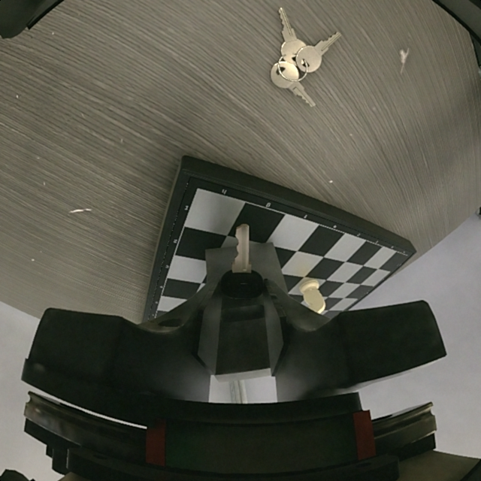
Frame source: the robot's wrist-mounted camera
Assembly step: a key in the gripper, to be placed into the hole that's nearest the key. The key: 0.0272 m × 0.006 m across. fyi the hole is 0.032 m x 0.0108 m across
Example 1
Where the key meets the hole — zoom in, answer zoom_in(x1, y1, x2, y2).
zoom_in(150, 200, 290, 340)
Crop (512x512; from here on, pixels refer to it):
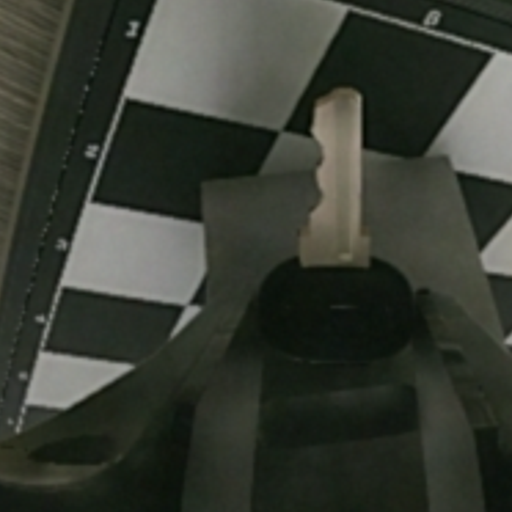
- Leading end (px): (337, 355)
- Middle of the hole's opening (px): (339, 416)
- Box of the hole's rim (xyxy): [252, 380, 429, 452]
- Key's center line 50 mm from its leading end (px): (333, 167)
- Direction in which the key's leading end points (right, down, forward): [0.02, 0.71, 0.71]
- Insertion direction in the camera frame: [0.02, 0.69, 0.73]
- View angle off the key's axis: 31°
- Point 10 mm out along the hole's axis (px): (339, 392)
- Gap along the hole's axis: 9 mm
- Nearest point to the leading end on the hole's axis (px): (339, 394)
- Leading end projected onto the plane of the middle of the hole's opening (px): (337, 379)
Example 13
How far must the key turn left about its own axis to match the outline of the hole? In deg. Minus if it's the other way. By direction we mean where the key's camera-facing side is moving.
-10
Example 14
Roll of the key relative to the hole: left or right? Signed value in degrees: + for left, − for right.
10
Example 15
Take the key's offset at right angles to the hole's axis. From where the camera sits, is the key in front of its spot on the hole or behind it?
behind
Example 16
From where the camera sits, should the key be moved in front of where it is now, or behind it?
in front
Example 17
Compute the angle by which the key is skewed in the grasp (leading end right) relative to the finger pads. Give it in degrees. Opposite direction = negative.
-1
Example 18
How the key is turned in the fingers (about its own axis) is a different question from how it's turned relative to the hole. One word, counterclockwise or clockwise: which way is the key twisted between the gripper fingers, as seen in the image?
clockwise
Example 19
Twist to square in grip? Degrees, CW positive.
-2°
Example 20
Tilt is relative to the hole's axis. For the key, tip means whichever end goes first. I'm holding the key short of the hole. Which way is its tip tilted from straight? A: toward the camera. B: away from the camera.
A
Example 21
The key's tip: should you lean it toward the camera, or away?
away
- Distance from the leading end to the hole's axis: 8 mm
